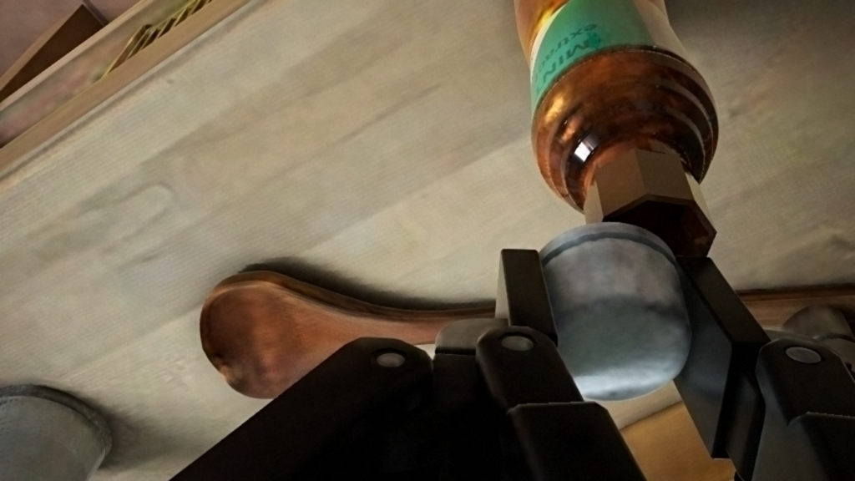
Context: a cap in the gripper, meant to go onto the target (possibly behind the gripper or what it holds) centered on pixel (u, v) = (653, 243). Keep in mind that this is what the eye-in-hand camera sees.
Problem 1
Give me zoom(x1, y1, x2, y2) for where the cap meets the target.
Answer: zoom(415, 41, 855, 481)
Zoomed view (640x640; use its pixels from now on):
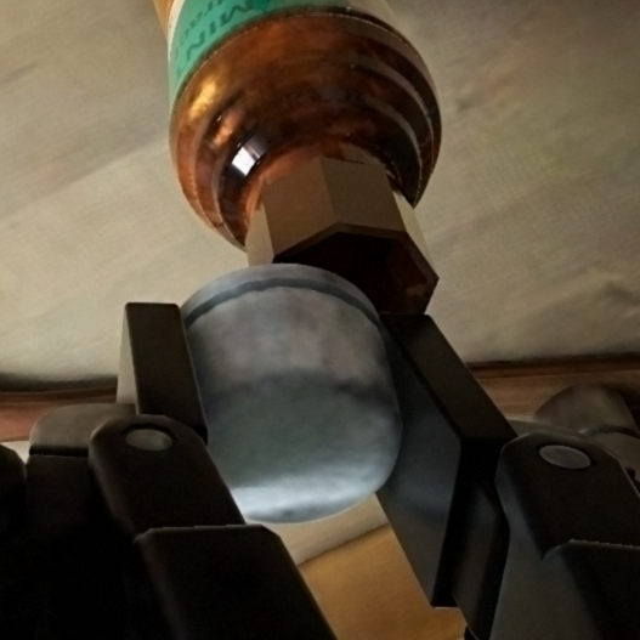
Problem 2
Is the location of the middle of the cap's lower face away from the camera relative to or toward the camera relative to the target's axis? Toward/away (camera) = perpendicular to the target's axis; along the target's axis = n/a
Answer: Away
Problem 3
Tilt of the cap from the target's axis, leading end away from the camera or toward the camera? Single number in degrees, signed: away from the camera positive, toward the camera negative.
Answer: -1
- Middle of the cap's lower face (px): (270, 348)
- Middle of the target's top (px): (346, 295)
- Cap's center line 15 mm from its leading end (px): (285, 426)
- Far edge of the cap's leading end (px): (290, 424)
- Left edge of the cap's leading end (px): (164, 370)
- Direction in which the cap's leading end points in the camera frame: [0.04, -0.62, 0.78]
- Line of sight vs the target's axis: 39 deg
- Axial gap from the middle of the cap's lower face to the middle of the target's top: 5.0 mm
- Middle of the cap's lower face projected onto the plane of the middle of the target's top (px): (266, 325)
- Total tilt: 1 deg
